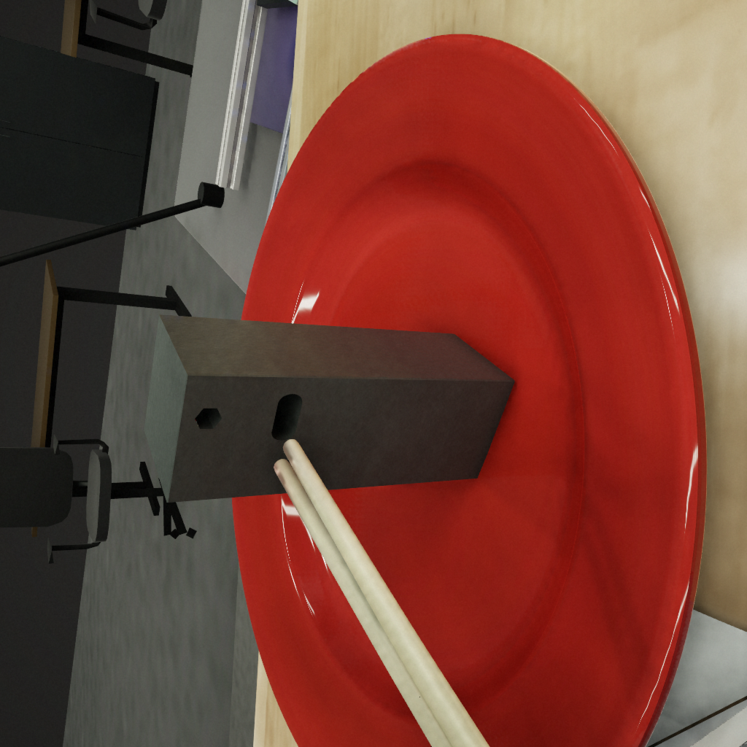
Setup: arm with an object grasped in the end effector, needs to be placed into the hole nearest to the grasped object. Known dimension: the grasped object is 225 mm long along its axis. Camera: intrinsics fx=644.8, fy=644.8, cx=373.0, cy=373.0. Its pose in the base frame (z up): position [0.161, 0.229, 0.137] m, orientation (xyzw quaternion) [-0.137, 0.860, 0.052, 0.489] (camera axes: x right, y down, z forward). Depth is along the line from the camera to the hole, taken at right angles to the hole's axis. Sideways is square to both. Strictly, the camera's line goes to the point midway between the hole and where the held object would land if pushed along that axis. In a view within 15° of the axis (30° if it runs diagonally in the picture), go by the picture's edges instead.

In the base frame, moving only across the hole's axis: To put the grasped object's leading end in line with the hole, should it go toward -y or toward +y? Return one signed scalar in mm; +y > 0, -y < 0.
-2.6

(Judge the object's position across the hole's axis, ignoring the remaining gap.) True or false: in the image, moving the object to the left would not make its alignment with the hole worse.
False

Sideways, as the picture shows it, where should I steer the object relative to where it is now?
Further right

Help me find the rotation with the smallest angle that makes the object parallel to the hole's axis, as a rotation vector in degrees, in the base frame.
[2, 12, 16]

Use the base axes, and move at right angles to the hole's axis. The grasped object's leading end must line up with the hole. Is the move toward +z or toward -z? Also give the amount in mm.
-z, 4.2 mm

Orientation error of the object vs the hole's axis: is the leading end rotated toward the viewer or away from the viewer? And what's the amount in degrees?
Toward, 20 degrees

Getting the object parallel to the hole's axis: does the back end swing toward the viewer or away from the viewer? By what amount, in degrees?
Toward, 20 degrees
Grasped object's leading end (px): (283, 452)
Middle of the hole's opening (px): (287, 417)
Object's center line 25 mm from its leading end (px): (337, 542)
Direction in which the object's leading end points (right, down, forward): [-0.52, -0.68, 0.51]
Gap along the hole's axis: 11.2 mm
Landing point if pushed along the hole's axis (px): (268, 426)
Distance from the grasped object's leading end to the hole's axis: 5.0 mm
